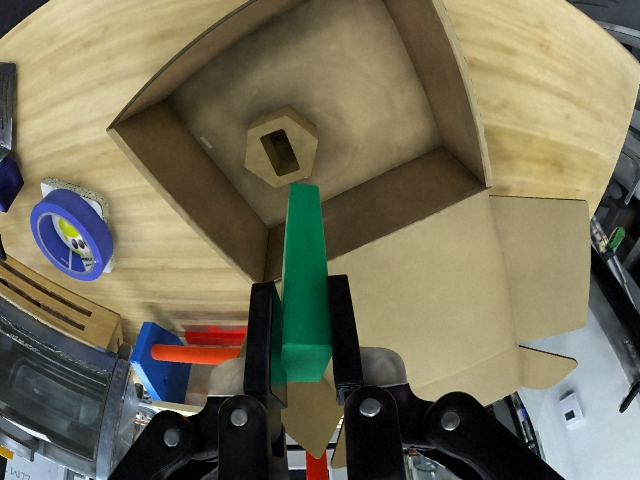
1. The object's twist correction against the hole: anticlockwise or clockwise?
The twist correction is anticlockwise.

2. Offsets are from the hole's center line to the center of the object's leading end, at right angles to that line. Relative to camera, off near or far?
Far

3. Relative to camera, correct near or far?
Near

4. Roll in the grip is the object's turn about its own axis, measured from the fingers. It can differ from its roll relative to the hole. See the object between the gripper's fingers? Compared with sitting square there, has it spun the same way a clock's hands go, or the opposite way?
It has spun the same way as a clock's hands, by 15°.

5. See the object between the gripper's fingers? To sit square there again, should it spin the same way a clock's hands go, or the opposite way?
It should spin the opposite way to a clock's hands, by 15°.

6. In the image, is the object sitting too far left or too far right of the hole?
Right

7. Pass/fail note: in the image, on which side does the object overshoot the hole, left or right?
Right
